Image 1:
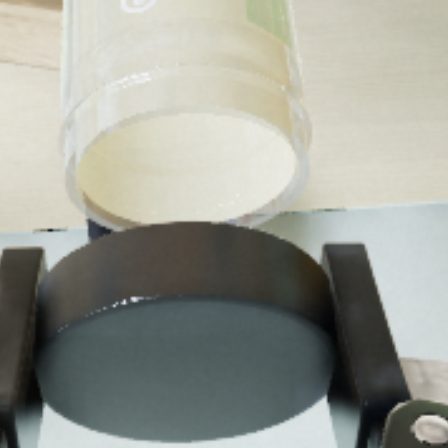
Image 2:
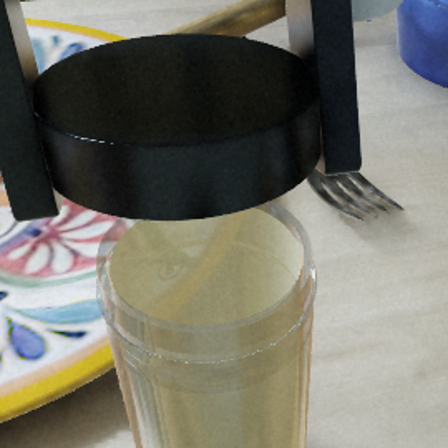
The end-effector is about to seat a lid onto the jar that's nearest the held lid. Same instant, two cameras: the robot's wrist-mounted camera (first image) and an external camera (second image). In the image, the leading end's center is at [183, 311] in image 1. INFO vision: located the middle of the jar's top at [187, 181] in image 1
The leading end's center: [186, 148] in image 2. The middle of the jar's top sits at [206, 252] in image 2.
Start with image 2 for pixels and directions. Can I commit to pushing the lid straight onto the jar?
No. Swing the lid's tail end 8° closer to the camera, pivoting on its leading end. Move the lid 2.1 mm right. Then slide it straight on.
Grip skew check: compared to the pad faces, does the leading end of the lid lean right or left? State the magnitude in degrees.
Left, 1°
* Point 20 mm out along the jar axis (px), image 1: [193, 278]
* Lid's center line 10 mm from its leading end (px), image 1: [185, 363]
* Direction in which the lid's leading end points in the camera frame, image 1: [-0.03, -0.79, 0.61]
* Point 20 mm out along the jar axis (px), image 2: [200, 176]
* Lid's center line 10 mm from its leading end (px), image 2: [179, 97]
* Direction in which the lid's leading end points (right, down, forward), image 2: [-0.03, 0.77, 0.63]
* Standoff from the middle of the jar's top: 26.4 mm
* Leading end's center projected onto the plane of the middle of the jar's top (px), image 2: [196, 252]
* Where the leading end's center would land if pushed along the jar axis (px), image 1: [176, 180]
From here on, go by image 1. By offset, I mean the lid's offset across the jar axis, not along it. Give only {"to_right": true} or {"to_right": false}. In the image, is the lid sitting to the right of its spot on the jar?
{"to_right": false}
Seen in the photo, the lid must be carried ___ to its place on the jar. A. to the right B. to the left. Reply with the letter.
A
